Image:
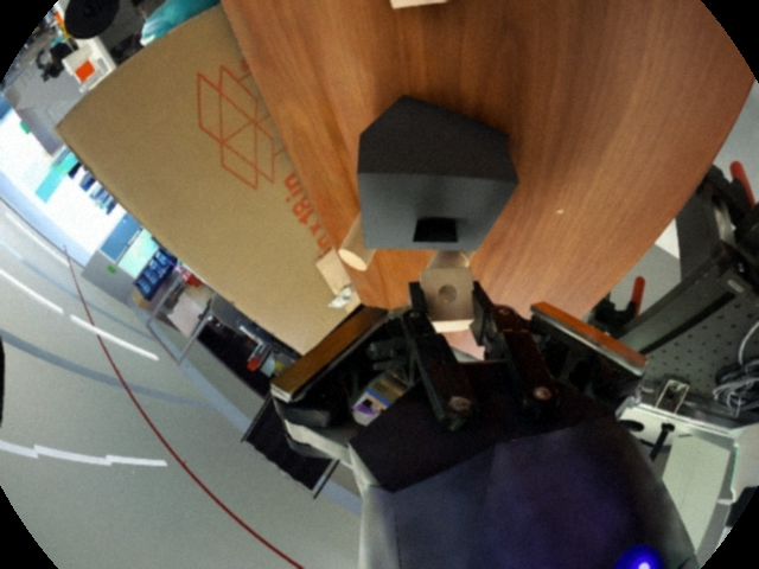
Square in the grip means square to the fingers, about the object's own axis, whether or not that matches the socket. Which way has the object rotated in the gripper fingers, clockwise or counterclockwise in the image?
Counterclockwise

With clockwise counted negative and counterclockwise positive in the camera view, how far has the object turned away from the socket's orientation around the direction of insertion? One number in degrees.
+7°
